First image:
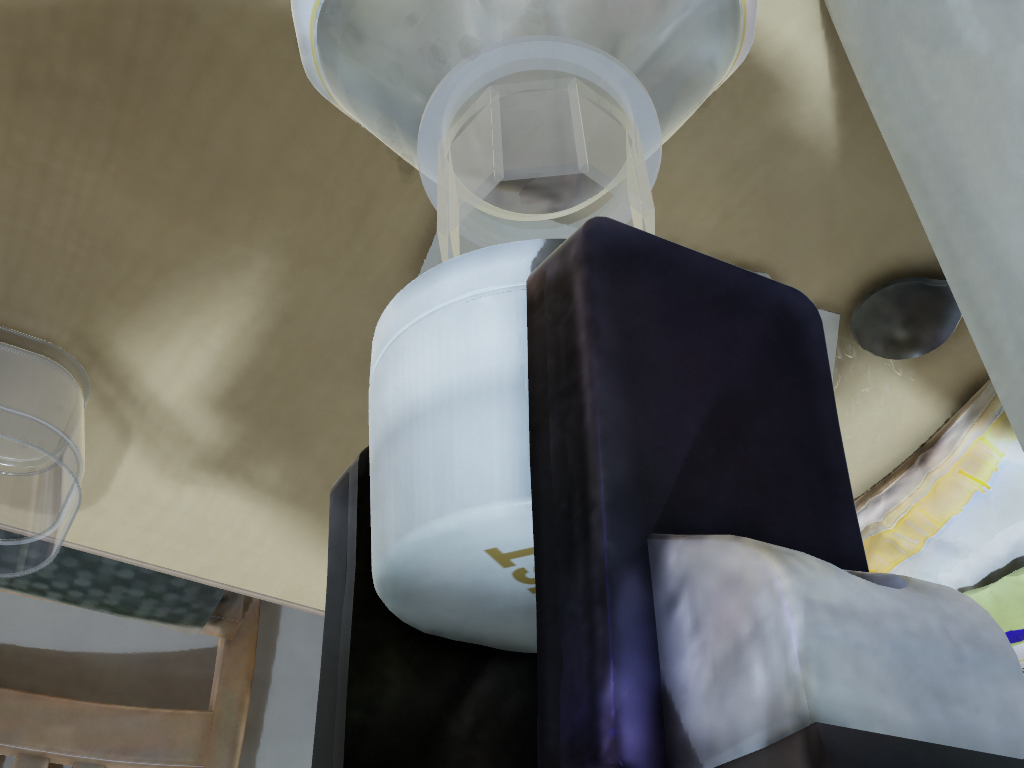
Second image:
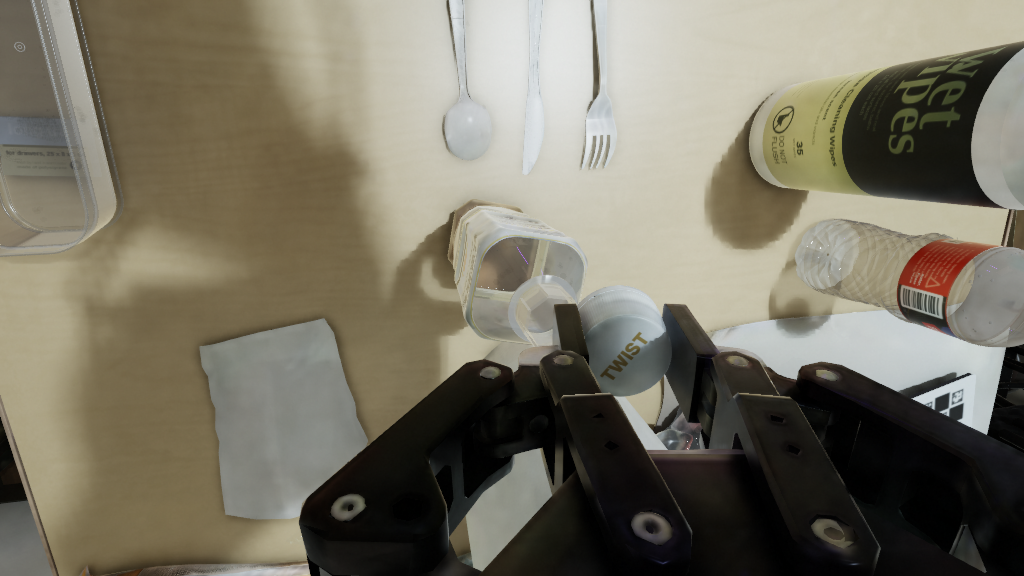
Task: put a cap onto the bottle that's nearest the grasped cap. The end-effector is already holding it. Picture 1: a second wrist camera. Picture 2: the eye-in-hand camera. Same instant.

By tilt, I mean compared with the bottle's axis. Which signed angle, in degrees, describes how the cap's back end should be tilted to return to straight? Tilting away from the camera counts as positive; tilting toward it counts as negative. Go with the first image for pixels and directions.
-13°

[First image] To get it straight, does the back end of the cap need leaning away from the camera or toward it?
Toward the camera

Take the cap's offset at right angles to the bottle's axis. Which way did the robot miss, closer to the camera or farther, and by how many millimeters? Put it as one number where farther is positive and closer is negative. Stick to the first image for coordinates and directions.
-15.6 mm

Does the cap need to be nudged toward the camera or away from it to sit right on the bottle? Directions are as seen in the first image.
Away from it

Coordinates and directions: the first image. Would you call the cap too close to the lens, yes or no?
Yes

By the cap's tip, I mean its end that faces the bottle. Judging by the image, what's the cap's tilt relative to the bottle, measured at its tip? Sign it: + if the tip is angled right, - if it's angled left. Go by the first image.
2°

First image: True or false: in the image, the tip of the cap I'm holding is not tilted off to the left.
True

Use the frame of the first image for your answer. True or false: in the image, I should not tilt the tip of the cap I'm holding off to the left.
False

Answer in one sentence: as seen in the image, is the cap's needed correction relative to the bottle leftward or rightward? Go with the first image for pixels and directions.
Its needed correction is rightward.

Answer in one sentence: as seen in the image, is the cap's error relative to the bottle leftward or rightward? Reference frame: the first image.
Its error is leftward.
